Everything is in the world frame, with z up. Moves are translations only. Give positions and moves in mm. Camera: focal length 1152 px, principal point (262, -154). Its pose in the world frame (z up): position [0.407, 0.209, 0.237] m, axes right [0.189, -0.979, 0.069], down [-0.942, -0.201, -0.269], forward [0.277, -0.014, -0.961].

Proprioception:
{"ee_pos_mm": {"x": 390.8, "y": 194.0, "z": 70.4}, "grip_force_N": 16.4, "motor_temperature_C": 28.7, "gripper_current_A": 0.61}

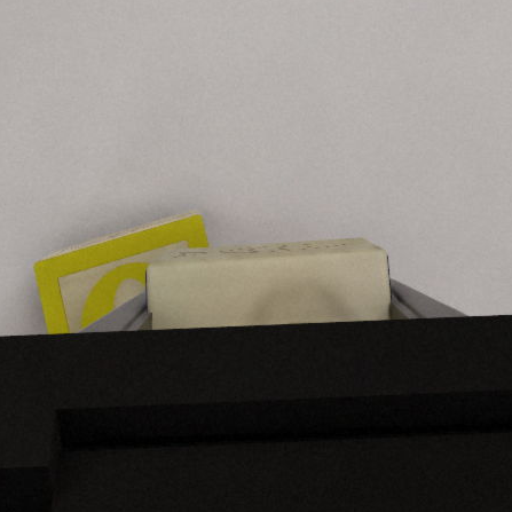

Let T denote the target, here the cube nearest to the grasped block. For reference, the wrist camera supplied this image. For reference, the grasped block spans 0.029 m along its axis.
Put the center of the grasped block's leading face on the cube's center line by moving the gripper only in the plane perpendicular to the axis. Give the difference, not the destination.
{"x": -4.3, "y": 19.1, "z": 0.0}
